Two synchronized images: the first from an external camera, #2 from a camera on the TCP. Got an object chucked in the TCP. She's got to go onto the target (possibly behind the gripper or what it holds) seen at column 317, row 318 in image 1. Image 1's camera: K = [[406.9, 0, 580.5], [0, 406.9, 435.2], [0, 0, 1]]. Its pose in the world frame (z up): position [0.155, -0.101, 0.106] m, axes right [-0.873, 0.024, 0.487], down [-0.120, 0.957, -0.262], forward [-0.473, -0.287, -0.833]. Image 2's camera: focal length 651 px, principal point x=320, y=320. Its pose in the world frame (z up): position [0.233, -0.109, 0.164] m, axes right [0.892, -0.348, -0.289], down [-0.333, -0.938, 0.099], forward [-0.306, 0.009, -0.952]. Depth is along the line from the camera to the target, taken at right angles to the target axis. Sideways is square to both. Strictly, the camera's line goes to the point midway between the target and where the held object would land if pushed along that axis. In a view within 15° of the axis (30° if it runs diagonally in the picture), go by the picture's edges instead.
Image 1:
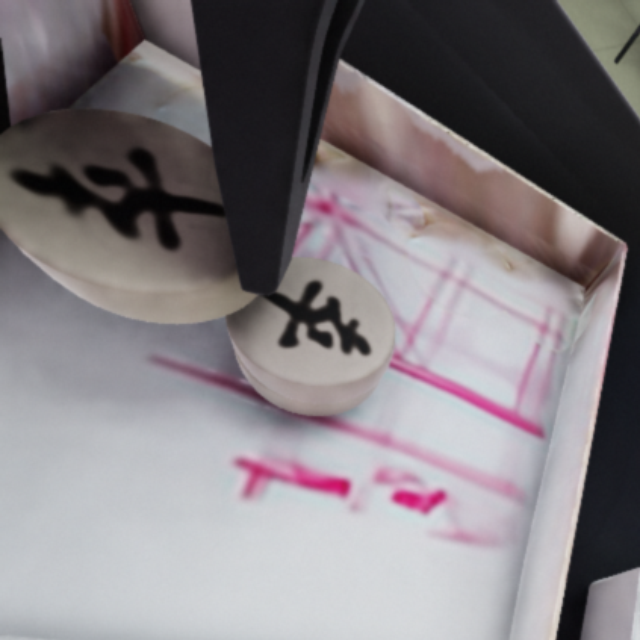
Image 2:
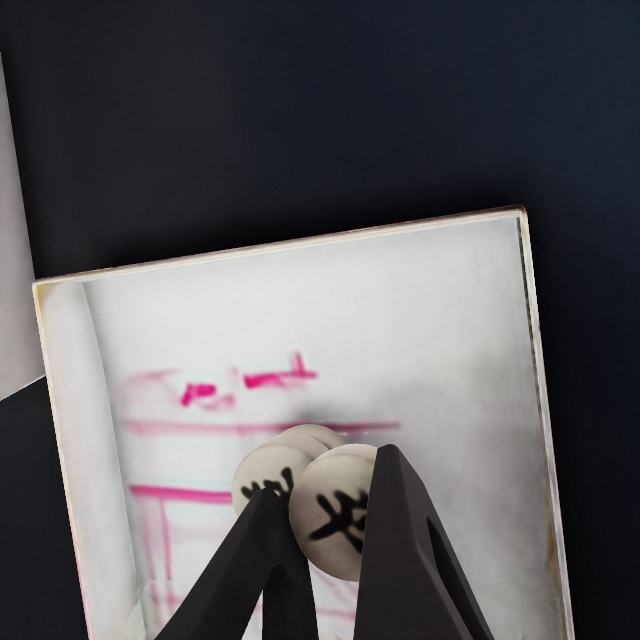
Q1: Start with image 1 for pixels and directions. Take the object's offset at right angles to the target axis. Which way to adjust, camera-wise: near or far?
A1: Near.
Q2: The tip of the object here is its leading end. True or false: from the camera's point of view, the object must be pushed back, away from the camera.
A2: False
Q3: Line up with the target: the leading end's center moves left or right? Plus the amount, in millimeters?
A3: Right, 16.7 mm
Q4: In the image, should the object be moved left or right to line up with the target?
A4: Right
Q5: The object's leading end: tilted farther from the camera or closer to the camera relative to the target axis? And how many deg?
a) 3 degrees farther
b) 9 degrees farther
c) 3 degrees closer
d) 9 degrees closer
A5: a
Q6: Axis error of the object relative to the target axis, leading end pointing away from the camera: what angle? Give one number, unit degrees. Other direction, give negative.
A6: 3
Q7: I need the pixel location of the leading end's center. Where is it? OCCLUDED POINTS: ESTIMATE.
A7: x=166, y=245
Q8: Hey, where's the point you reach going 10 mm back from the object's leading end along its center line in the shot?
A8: x=138, y=200
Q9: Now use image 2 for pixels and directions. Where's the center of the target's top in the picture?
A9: x=281, y=499
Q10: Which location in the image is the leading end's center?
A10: x=361, y=502
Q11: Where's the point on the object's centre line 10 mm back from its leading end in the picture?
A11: x=348, y=518
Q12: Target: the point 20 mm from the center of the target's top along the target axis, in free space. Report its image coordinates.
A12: x=247, y=535
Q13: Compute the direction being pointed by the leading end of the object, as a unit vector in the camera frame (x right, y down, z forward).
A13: [0.31, -0.04, 0.95]
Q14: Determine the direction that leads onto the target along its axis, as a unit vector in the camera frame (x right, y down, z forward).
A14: [0.29, -0.10, 0.95]
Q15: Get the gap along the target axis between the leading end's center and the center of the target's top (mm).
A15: 4.7 mm
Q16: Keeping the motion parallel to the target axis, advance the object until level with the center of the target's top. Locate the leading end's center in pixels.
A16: x=366, y=495
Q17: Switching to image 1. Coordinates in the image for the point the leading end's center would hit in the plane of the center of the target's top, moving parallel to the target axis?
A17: x=177, y=264
